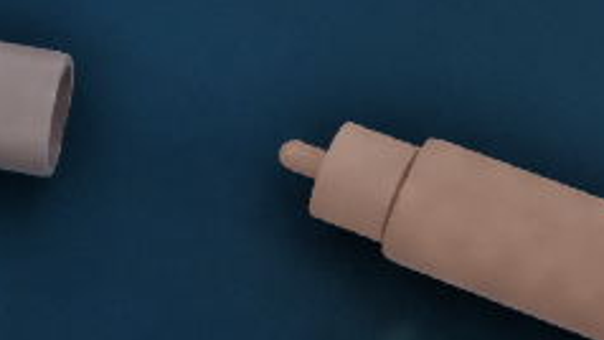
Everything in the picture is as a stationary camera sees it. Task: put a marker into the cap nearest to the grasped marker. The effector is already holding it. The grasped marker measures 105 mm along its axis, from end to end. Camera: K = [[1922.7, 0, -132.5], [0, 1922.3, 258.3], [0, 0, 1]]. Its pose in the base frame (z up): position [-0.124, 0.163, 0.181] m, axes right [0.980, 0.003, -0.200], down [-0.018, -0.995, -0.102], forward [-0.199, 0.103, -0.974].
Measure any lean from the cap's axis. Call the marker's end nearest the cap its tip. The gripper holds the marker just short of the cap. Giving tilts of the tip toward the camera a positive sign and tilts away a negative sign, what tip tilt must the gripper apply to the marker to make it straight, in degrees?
+11°

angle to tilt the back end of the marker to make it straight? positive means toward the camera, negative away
-11°

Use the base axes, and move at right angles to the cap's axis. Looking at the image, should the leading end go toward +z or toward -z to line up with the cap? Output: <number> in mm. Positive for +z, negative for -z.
2

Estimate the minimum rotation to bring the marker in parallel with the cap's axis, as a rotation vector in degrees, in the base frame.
[2, 9, 12]

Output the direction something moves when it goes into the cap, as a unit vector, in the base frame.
[-0.98, 0.21, 0.00]

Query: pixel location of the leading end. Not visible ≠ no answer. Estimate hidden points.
(280, 149)

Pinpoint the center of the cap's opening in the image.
(59, 116)

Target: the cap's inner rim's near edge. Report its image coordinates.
(52, 114)

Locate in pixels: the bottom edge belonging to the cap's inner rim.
(49, 168)

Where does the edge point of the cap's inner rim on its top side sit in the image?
(69, 63)

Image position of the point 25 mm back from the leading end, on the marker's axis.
(550, 252)

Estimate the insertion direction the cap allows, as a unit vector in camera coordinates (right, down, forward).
[-0.96, -0.19, 0.21]

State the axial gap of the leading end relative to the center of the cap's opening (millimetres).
20 mm

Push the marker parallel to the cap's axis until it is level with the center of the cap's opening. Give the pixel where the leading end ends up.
(63, 111)

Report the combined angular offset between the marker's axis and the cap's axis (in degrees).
15 degrees
